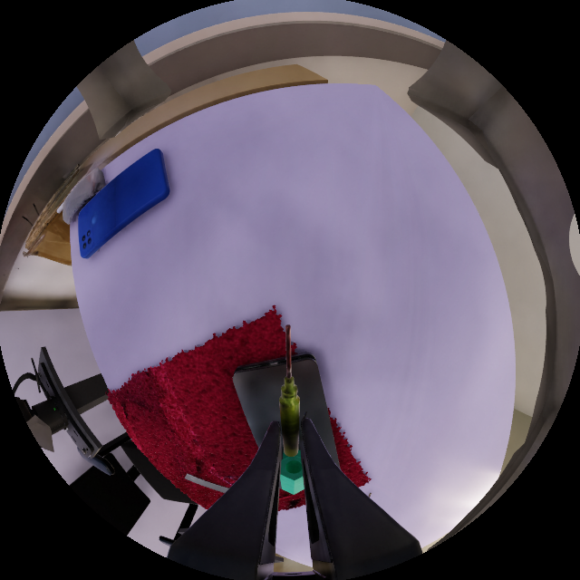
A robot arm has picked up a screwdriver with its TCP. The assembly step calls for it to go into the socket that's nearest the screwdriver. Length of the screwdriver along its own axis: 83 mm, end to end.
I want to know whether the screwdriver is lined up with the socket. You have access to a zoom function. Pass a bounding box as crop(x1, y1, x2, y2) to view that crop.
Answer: crop(230, 390, 330, 490)
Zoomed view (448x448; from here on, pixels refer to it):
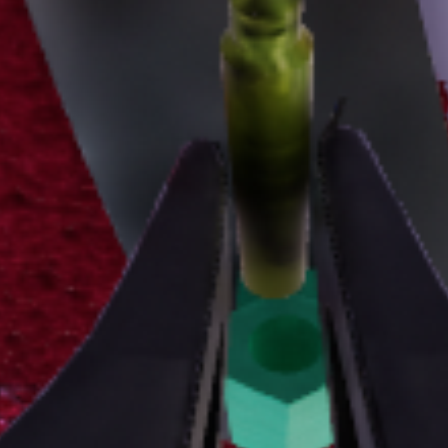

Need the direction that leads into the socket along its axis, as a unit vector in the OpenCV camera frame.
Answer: [0.01, 0.94, 0.33]

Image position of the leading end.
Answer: (273, 276)

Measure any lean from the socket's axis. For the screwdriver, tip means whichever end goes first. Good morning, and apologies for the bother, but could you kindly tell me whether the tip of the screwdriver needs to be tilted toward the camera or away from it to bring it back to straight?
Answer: Away

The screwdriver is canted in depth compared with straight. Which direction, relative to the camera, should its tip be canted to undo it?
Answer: Away from the camera

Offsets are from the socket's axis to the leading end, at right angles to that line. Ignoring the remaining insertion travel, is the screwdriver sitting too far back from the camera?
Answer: Yes.

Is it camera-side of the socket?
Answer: No.

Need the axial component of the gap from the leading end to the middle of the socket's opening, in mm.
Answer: 22

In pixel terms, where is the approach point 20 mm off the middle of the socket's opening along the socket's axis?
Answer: (287, 294)

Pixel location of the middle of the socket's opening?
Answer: (286, 344)

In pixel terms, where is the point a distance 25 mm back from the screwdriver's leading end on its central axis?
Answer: (270, 173)

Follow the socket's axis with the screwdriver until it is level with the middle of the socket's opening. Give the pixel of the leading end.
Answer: (274, 332)

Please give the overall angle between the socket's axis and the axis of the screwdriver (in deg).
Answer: 4
